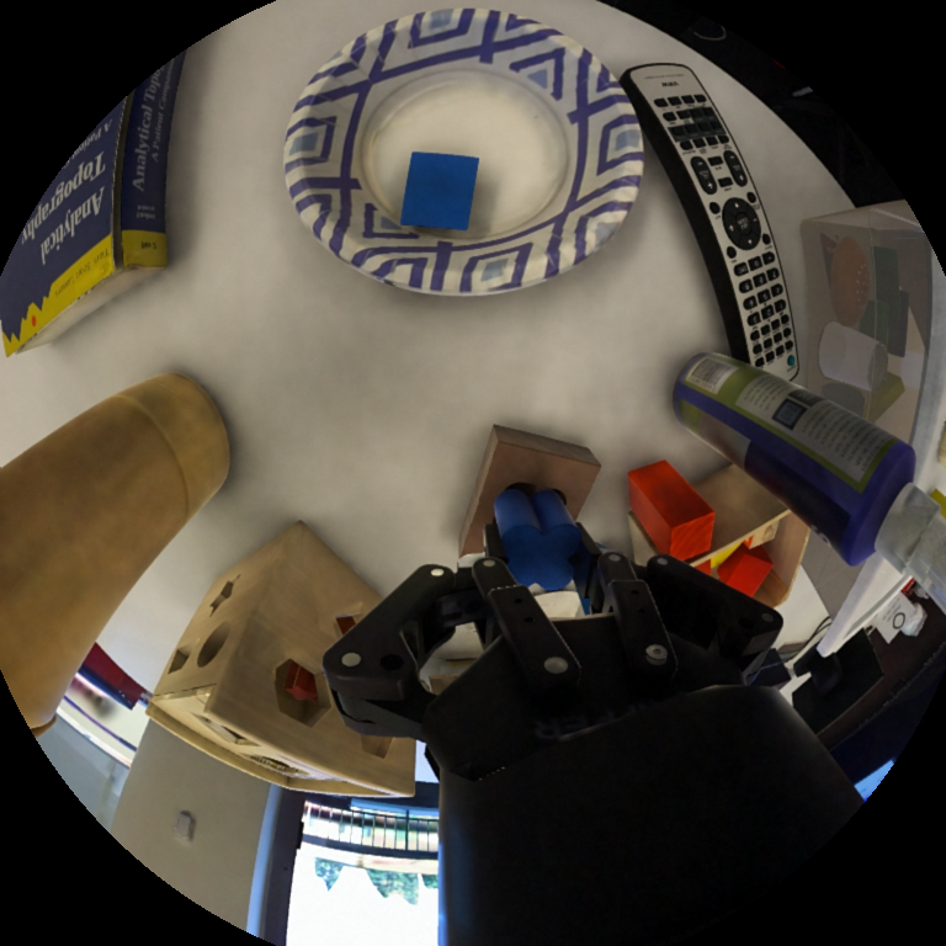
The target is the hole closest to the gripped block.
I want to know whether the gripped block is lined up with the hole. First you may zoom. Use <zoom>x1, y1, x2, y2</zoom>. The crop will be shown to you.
<zoom>430, 450, 600, 620</zoom>
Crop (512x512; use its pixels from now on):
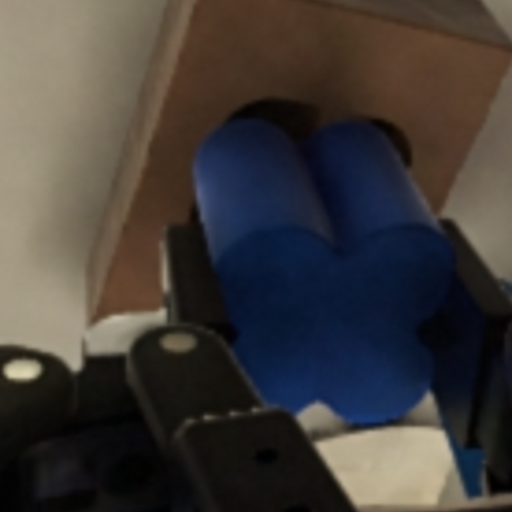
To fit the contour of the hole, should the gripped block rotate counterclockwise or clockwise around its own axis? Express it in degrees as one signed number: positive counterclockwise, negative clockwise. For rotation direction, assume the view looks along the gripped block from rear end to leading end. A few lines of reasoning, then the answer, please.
Across its leading end, its midline runs from (190, 210) to (388, 210)
Matched to the hole, that would run from (194, 190) to (383, 230)
So it's rolled about 13° counterclockwise
Answer: -13
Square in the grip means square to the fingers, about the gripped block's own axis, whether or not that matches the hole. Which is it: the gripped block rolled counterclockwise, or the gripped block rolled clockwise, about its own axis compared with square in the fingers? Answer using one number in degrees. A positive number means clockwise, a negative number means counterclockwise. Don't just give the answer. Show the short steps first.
Across its leading end, its midline runs from (190, 210) to (388, 210)
Square in the fingers, that would run from (190, 211) to (388, 209)
So it's rolled about 1° clockwise
Answer: 1
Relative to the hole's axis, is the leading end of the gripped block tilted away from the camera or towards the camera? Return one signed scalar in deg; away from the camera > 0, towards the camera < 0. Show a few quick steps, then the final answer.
If it were straight, the gripped block would be seen about 38° from end-on
It's seen about 29° from end-on
Its rear end leans 38 - 29 = 9° towards the camera, so its leading end points away from the camera
Answer: 9
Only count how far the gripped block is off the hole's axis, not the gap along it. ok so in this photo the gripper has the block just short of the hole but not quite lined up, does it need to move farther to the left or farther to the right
farther to the right
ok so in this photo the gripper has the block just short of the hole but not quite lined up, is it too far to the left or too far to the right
too far to the left
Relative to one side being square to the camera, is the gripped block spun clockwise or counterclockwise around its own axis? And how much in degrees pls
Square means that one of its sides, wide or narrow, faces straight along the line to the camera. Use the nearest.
Clockwise, 21°
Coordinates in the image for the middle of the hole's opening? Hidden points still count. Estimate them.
(299, 194)
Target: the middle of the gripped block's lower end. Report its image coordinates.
(291, 211)
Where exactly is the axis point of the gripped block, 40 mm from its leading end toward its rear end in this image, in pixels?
(332, 336)
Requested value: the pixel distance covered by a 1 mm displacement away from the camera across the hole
4.3
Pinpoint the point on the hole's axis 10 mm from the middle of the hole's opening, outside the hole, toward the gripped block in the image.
(308, 227)
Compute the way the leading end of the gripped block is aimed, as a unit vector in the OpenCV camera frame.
[-0.02, -0.35, 0.94]
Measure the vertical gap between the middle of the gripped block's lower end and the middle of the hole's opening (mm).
4.5 mm
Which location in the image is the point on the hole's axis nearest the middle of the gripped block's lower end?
(303, 209)
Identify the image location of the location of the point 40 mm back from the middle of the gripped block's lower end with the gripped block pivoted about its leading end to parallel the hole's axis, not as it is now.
(334, 366)
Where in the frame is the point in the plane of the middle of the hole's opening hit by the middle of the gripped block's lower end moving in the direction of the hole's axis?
(287, 196)
